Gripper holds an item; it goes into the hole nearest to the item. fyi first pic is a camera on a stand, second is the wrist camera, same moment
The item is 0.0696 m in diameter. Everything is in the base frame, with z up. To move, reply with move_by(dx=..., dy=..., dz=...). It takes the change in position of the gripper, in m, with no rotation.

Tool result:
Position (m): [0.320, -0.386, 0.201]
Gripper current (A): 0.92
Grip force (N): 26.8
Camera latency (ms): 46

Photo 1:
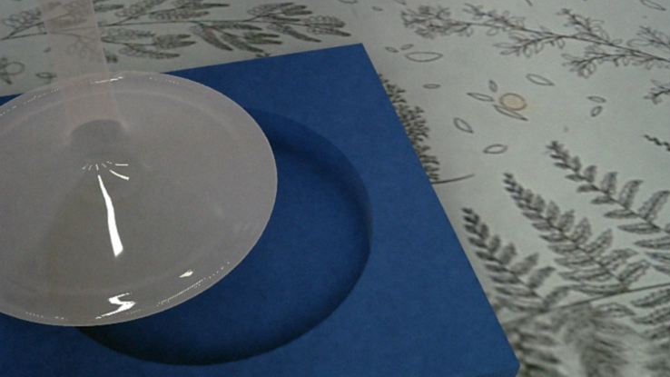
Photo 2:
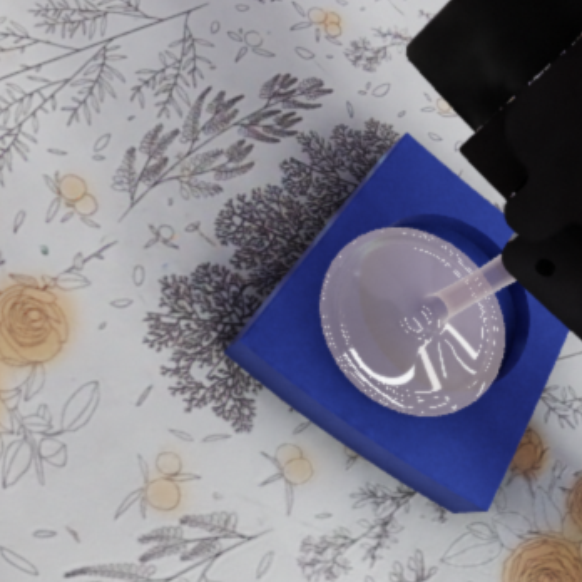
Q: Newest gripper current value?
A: 0.92 A
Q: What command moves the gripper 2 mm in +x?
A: move_by(dx=0.002, dy=0.000, dz=0.000)
